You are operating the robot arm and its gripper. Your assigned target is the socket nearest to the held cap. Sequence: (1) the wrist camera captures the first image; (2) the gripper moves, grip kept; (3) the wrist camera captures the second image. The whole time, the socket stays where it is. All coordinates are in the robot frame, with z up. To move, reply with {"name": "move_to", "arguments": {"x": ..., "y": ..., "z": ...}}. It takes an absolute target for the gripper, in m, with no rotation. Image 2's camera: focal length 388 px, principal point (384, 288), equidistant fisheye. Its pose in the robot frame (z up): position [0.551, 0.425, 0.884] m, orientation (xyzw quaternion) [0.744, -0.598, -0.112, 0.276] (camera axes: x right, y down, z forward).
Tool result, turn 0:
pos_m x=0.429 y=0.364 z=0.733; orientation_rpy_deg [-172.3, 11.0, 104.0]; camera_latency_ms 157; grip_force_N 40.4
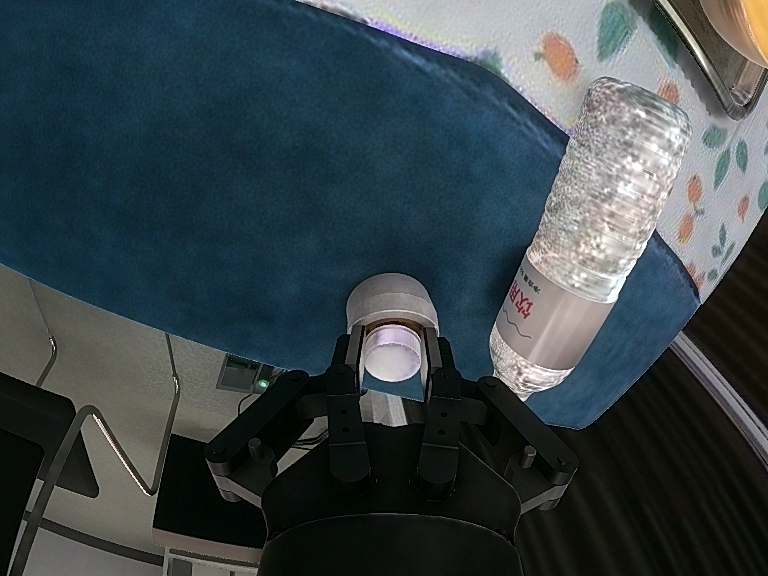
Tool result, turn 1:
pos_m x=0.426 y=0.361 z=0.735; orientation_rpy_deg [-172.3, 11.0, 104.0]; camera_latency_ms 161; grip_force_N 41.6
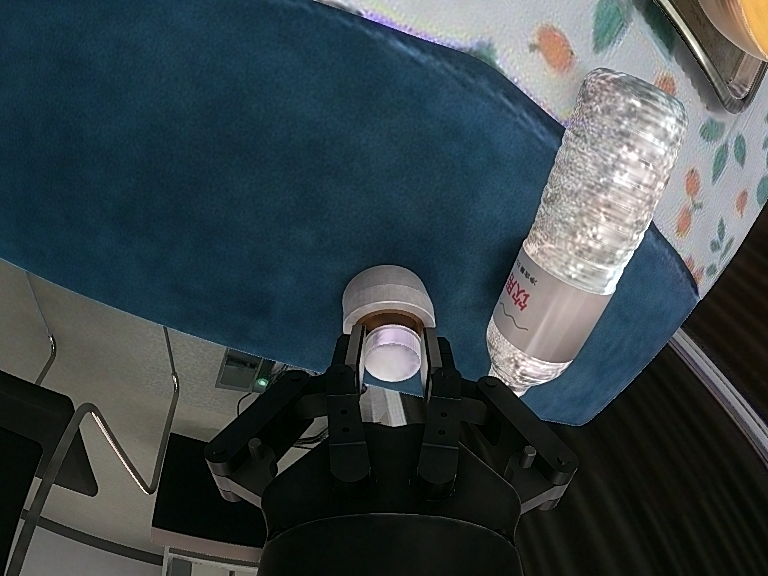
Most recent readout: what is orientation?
[-172.3, 11.0, 104.0]
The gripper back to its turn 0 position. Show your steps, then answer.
Now at x=0.426 y=0.361 z=0.735
Move by x=0.003 y=0.003 z=-0.002
x: 0.426 + 0.003 = 0.429
y: 0.361 + 0.003 = 0.364
z: 0.735 - 0.002 = 0.733
=> {"name": "move_to", "arguments": {"x": 0.429, "y": 0.364, "z": 0.733}}
